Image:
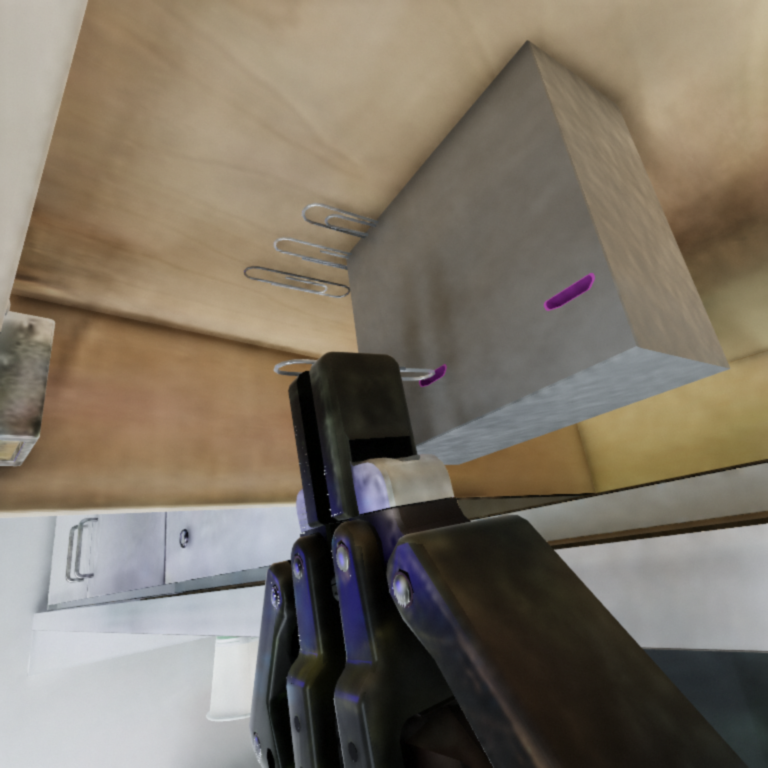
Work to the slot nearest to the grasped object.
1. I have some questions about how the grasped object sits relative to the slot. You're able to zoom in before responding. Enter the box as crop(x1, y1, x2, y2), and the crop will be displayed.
crop(370, 320, 470, 420)
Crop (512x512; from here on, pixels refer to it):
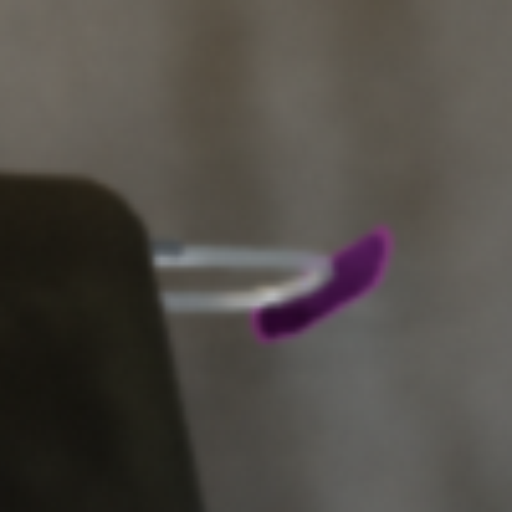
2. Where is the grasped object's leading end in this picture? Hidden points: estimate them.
[315, 285]
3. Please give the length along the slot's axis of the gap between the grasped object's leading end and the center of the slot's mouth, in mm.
0.8 mm
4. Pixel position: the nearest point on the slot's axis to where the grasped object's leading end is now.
[309, 291]
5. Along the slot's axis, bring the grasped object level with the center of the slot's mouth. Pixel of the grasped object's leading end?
[326, 286]
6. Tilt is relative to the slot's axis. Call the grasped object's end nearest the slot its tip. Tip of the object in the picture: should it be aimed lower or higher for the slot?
lower
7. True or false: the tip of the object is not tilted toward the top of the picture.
False
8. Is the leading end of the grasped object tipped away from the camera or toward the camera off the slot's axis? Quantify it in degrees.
away, 1 degree
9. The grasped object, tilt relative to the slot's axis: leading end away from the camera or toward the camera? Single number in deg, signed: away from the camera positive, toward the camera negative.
1
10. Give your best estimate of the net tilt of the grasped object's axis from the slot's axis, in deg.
4 degrees
